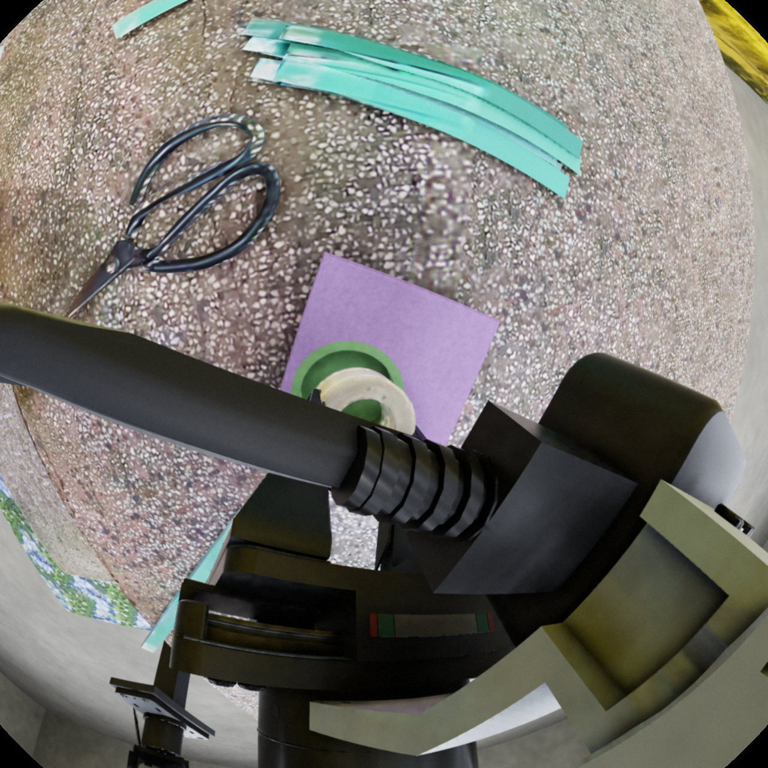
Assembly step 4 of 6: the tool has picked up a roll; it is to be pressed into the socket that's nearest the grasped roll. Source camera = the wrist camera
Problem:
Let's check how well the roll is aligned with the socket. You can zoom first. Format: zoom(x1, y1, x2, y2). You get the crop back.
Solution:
zoom(240, 280, 440, 480)
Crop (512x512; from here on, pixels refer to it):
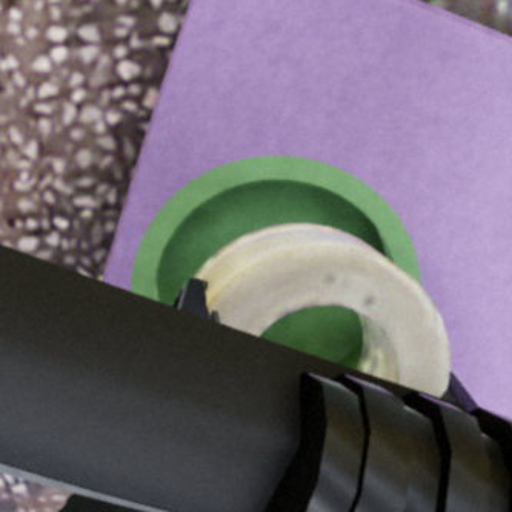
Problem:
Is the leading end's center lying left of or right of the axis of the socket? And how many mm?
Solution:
1.0 mm right
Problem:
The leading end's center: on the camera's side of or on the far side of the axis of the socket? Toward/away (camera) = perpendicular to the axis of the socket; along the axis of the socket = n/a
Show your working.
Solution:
Leading end at x=294, y=343, socket at x=277, y=298
Gap along the axis ≈ 13.8 mm
Pushed straight in, it lands at x=286, y=313
Its miss has a component of 16.3 px away from the camera
Scale that way ≈ 5.12 px/mm
Offset = 16.3 / 5.12 = 3.2 mm
Answer: far side
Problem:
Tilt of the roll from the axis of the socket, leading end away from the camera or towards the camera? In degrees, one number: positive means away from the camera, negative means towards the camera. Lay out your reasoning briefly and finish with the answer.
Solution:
Leading end at x=294, y=343
10 mm back along its center line: x=309, y=364
If it were straight, that would be at x=301, y=369
The difference has a component of 2.3 px towards the camera
At about 5.69 px/mm, that's 2.3 / 5.69 = 0.4 mm
Its tail end leans asin(0.4 / 10) = 2° that way, so its leading end points away from the camera
Answer: 2
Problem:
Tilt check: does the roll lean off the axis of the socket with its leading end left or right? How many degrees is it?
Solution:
8 degrees left
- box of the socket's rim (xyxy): [154, 179, 398, 408]
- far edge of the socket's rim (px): x=304, y=405
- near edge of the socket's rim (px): x=248, y=181
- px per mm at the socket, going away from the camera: 5.2
